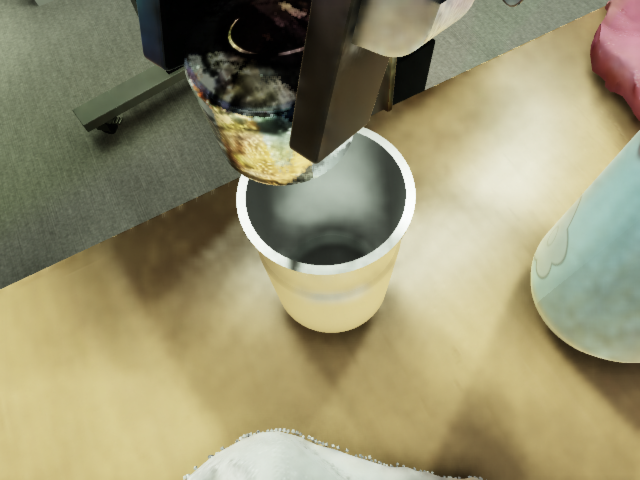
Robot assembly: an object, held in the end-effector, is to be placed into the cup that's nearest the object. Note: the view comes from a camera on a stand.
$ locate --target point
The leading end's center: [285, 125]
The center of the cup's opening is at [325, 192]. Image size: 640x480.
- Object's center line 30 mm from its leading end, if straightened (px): [268, 32]
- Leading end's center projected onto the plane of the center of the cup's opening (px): [296, 181]
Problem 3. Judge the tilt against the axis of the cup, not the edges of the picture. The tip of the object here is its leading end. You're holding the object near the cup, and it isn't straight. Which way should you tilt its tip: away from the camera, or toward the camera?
toward
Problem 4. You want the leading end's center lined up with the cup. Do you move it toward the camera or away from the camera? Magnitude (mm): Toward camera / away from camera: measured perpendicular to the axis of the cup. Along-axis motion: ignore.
Toward, 5.5 mm
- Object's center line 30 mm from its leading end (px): [267, 38]
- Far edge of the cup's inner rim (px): [315, 129]
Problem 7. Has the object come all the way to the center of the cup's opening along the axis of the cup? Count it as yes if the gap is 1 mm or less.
No
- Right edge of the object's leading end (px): [354, 116]
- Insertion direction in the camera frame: [0.05, 0.43, 0.90]
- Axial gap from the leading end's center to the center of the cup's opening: 27.7 mm
